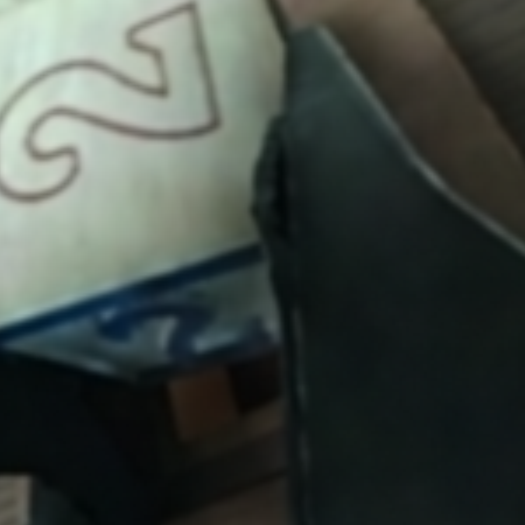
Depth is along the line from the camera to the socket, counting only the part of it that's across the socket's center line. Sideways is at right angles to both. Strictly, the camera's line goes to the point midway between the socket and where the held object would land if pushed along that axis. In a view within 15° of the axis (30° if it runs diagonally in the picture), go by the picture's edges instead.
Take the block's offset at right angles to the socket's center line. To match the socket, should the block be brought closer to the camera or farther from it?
Closer
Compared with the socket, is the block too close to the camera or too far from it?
Too far
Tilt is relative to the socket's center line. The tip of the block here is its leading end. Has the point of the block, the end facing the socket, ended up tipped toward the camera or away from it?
Away from it
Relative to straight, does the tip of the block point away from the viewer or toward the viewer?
away
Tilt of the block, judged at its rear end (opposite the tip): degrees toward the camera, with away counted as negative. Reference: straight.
9°
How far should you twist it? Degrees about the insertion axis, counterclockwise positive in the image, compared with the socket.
+8
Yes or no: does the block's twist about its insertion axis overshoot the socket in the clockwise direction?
Yes
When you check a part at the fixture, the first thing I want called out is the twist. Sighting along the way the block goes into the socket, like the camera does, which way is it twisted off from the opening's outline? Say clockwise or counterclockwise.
clockwise
